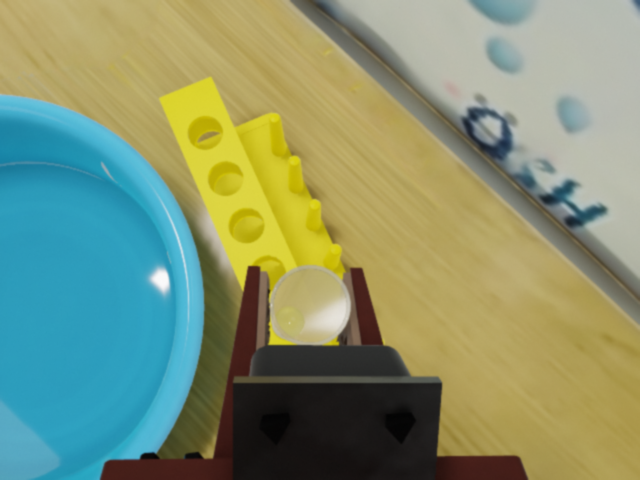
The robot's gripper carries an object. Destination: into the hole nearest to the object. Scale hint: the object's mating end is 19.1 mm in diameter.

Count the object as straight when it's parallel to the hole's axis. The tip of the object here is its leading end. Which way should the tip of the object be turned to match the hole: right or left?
Right

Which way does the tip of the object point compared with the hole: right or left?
Left

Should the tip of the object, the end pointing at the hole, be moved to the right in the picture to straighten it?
Yes
